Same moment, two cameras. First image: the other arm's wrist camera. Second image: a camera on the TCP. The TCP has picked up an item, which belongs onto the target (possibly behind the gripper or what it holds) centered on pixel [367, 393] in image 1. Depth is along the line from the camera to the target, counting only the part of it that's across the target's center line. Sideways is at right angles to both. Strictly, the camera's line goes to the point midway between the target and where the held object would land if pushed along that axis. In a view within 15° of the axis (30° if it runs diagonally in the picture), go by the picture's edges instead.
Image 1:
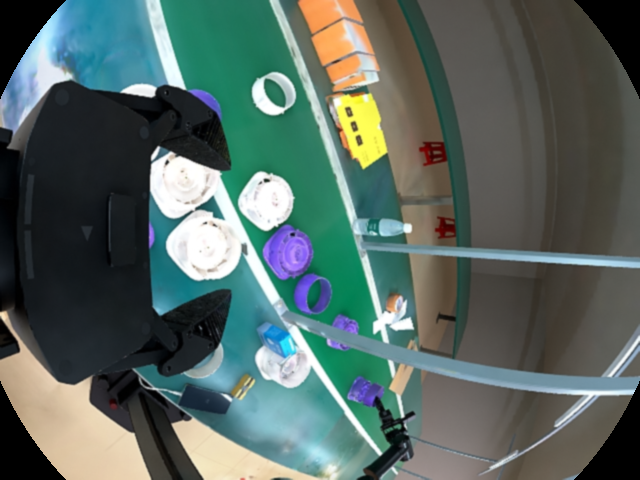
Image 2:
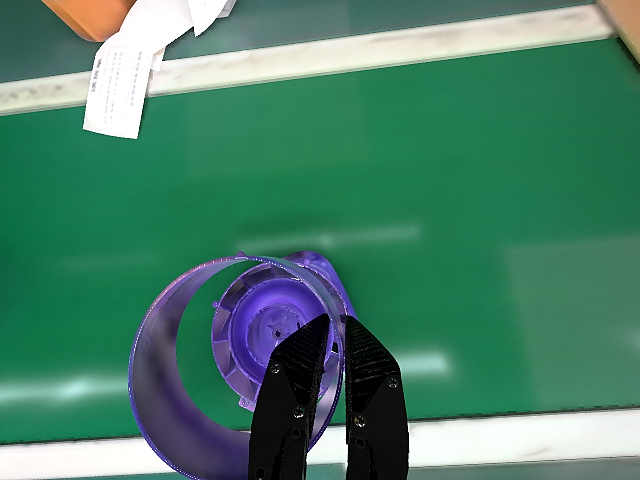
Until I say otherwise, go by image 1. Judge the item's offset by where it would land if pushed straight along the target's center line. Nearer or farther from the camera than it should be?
nearer
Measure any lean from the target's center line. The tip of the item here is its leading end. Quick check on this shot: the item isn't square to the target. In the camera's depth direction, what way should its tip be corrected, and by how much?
Away from the camera, 4°
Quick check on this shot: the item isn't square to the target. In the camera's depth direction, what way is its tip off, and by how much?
Toward the camera, 4°
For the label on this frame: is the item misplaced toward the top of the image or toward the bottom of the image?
Top
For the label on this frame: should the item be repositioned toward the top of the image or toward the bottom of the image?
Bottom
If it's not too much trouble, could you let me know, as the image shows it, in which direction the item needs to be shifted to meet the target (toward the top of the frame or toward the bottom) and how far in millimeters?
Toward the bottom of the frame, 3.6 mm
